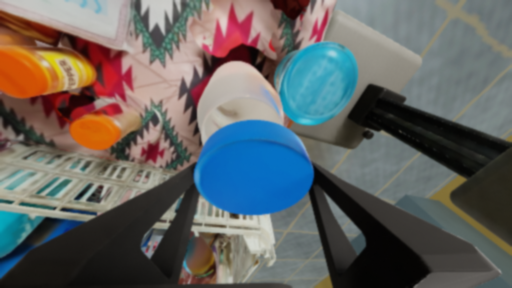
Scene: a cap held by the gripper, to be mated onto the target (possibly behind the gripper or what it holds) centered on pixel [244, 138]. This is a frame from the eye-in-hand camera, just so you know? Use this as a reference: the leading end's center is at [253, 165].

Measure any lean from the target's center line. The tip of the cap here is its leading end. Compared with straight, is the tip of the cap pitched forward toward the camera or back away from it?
The tip is pitched forward toward the camera.
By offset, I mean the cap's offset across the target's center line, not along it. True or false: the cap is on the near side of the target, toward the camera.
False
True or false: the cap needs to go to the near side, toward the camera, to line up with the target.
True
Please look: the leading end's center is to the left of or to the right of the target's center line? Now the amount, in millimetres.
Right, 4.4 mm
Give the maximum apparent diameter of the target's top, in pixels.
84 px
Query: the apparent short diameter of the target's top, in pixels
72 px
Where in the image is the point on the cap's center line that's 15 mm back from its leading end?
[254, 181]
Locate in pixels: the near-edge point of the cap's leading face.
[246, 120]
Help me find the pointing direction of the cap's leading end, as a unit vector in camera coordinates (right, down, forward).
[-0.02, -0.61, 0.79]
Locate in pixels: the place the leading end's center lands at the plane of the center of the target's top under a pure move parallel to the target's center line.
[250, 144]
